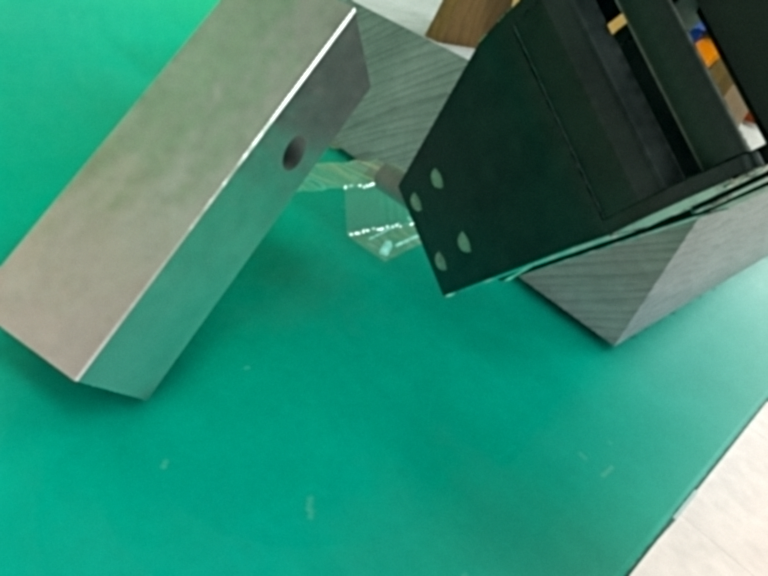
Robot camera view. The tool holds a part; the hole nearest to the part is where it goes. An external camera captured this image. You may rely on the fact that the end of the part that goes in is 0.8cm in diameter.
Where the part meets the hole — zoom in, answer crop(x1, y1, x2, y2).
crop(220, 60, 430, 270)
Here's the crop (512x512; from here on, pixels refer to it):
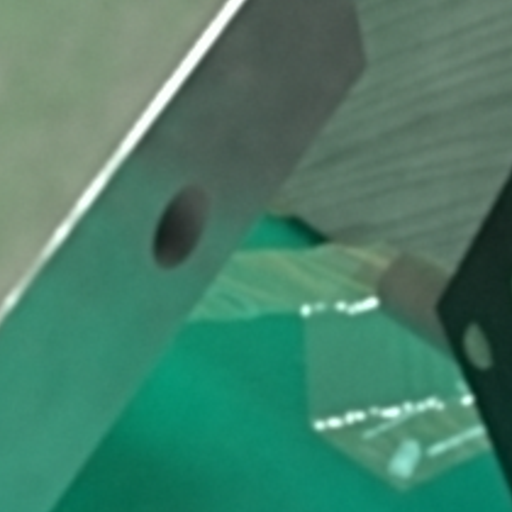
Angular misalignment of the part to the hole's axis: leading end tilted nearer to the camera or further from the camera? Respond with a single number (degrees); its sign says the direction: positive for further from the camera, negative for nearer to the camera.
23
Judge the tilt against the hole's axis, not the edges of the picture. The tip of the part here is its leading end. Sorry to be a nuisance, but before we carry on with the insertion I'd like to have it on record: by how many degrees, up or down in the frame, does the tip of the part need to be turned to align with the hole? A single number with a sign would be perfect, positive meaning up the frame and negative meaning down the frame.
-5°
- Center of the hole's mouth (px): (181, 227)
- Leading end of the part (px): (402, 284)
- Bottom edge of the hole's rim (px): (161, 269)
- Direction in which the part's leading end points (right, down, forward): [-0.62, -0.52, 0.59]
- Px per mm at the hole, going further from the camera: 4.3
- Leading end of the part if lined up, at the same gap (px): (380, 330)
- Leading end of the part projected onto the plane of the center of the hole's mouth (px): (201, 182)
